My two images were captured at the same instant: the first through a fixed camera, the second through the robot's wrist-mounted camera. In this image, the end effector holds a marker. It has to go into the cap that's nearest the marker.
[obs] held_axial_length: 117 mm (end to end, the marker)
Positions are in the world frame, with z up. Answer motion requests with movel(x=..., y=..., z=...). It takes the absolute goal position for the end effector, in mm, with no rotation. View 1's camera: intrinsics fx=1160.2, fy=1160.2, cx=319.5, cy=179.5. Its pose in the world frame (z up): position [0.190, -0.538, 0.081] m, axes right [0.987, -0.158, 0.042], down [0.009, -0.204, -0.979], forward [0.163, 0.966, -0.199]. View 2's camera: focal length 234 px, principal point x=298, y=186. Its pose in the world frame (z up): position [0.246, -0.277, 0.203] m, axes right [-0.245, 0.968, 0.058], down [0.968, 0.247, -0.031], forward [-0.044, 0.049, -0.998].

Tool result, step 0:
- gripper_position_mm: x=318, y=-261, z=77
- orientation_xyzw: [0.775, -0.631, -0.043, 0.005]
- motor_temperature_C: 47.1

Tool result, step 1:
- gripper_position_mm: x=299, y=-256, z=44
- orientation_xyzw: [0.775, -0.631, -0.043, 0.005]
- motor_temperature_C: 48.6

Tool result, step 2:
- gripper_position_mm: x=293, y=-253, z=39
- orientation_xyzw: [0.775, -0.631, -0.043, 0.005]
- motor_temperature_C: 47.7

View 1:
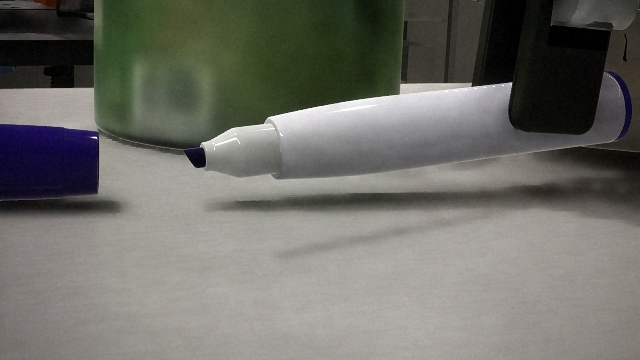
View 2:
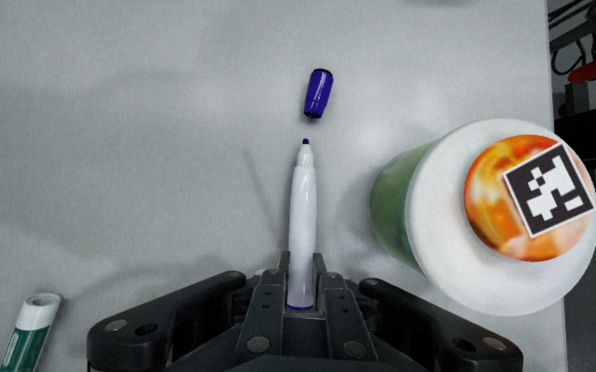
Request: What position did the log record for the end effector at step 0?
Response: x=318, y=-261, z=77
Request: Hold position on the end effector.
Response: movel(x=293, y=-253, z=39)
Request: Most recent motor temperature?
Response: 47.7 C
